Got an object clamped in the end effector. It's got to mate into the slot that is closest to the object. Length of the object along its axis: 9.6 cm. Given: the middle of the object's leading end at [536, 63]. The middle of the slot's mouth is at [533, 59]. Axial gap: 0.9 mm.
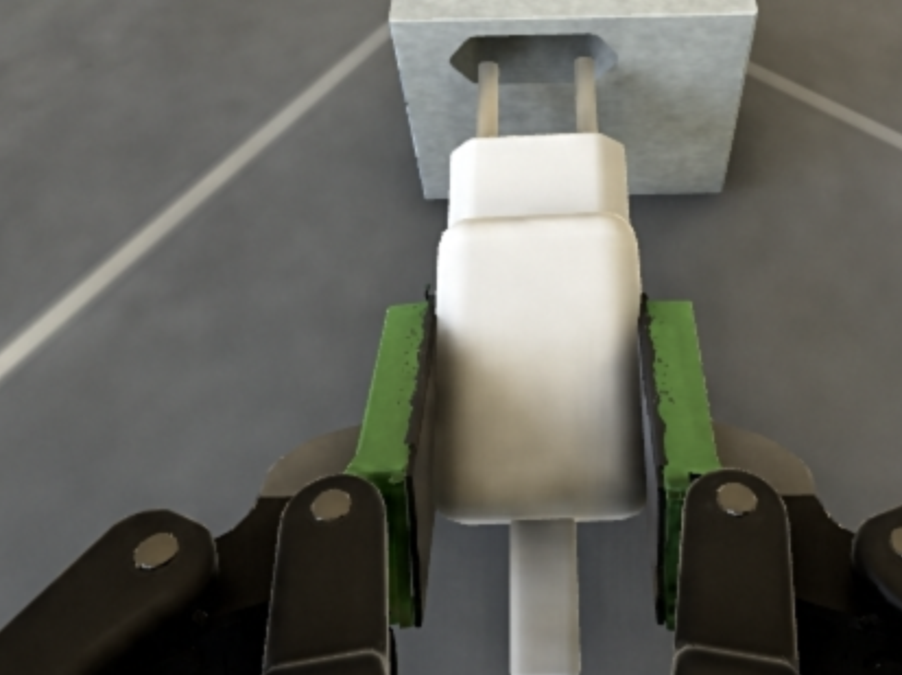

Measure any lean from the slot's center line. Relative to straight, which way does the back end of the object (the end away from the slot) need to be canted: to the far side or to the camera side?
Camera side
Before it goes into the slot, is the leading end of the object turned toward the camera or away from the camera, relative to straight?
toward
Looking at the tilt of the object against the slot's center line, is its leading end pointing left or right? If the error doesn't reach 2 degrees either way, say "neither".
neither
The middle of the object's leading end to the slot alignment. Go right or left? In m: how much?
Left, 0.0004 m
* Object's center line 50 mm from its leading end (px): [540, 335]
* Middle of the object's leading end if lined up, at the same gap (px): [533, 63]
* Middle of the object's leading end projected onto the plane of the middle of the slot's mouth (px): [536, 60]
